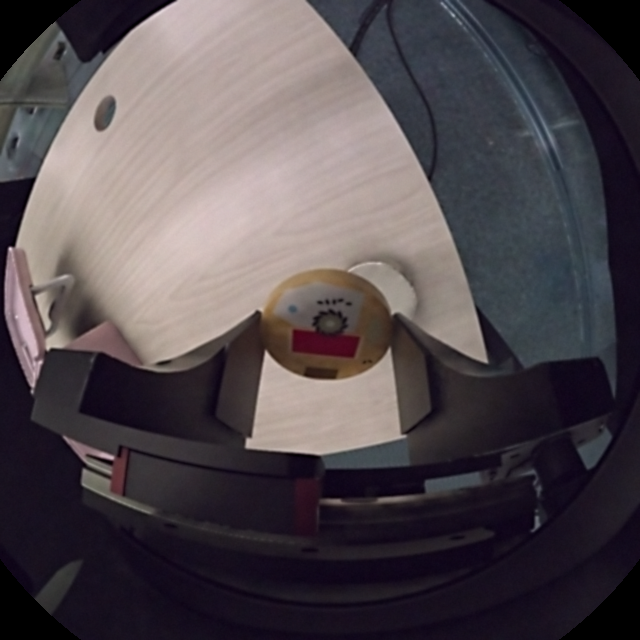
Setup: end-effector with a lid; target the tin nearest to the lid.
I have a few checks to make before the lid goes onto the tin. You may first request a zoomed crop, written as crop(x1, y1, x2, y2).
crop(150, 180, 430, 460)
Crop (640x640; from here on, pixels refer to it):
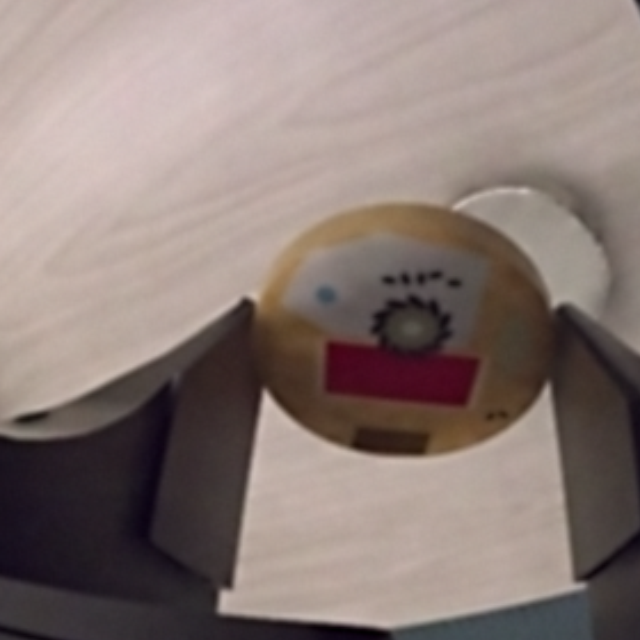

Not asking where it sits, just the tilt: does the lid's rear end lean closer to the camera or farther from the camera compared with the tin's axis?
Farther

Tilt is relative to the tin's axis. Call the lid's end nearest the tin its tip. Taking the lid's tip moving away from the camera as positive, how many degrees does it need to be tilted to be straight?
12°

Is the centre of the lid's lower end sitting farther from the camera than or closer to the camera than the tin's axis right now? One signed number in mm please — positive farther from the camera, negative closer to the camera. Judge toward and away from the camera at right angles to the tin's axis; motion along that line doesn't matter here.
-7.9

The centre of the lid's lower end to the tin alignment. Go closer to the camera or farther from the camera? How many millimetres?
Farther, 7.9 mm

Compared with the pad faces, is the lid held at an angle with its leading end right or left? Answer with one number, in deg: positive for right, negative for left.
0

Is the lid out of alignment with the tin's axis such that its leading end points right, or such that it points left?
Left
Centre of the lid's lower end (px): [403, 335]
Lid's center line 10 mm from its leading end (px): [402, 364]
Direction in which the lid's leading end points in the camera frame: [0.04, -0.62, 0.78]
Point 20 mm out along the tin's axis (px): [511, 306]
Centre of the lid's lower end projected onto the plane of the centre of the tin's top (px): [441, 245]
